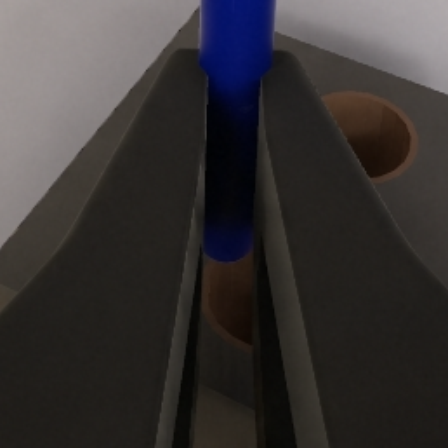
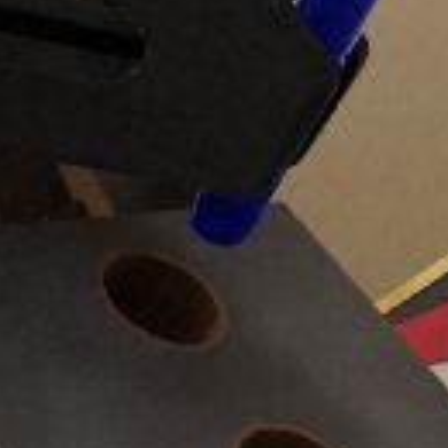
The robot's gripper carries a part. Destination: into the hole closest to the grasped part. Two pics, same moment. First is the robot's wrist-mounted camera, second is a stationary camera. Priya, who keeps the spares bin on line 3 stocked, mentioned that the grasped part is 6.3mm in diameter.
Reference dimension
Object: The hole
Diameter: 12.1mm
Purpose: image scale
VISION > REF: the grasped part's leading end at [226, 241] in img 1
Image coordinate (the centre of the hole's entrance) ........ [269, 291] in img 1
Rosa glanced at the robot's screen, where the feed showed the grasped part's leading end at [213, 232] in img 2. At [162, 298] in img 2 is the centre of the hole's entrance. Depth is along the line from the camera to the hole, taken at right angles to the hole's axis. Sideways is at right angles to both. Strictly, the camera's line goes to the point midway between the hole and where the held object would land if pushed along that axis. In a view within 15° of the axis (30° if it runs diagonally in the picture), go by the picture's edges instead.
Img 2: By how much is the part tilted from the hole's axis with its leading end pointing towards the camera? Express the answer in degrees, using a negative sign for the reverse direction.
+1

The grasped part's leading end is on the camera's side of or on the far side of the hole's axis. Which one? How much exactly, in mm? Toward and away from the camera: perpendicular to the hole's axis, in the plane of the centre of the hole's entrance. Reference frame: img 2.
Far side, 4 mm

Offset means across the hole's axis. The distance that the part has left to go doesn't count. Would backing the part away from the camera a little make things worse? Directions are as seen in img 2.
Yes

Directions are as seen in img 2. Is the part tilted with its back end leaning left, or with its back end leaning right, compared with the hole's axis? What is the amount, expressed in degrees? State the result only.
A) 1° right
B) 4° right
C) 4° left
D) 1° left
C

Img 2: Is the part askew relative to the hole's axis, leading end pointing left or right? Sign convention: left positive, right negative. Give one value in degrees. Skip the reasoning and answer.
-4
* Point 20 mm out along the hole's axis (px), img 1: [280, 141]
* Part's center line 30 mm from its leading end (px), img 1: [238, 8]
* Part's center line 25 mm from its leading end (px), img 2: [331, 9]
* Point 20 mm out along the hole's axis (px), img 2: [261, 139]
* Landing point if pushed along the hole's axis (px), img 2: [183, 281]
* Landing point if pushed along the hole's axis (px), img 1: [224, 288]

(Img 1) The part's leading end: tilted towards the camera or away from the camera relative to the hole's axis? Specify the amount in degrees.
Away, 4°

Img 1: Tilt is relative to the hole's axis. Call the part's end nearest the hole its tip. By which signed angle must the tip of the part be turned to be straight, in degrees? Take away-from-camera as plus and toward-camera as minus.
-4°
